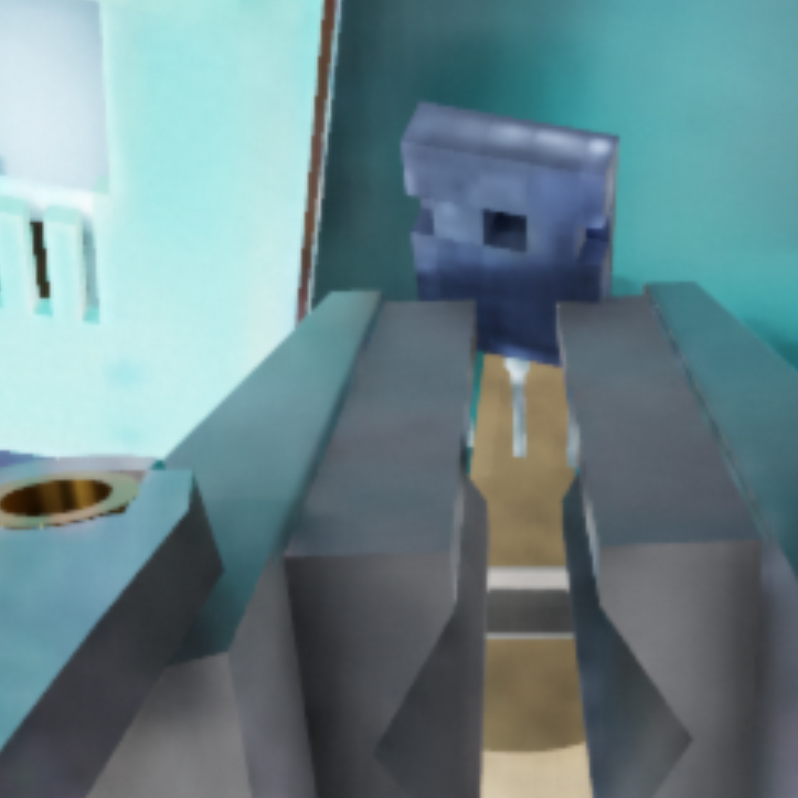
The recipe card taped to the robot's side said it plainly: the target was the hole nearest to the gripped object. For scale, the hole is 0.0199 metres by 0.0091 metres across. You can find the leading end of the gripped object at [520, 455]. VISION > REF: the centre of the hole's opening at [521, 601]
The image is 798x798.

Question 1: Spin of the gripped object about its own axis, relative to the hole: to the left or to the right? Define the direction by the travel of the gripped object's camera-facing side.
Left

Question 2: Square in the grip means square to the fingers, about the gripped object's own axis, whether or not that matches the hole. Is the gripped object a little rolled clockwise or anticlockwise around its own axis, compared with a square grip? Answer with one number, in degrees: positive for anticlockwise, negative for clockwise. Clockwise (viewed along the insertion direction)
-16

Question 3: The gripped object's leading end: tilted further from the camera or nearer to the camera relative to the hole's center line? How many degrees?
4 degrees further

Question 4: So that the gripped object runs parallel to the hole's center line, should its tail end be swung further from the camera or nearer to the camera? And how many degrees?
4 degrees further

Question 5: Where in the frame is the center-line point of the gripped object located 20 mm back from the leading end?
[515, 304]

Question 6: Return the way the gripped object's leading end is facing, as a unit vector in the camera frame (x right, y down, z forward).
[-0.03, 0.53, 0.85]

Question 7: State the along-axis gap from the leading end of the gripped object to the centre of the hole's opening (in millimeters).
22.8

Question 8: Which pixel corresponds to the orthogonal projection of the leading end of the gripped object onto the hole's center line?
[517, 460]

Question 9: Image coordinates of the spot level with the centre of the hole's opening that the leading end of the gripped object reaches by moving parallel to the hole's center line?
[523, 596]
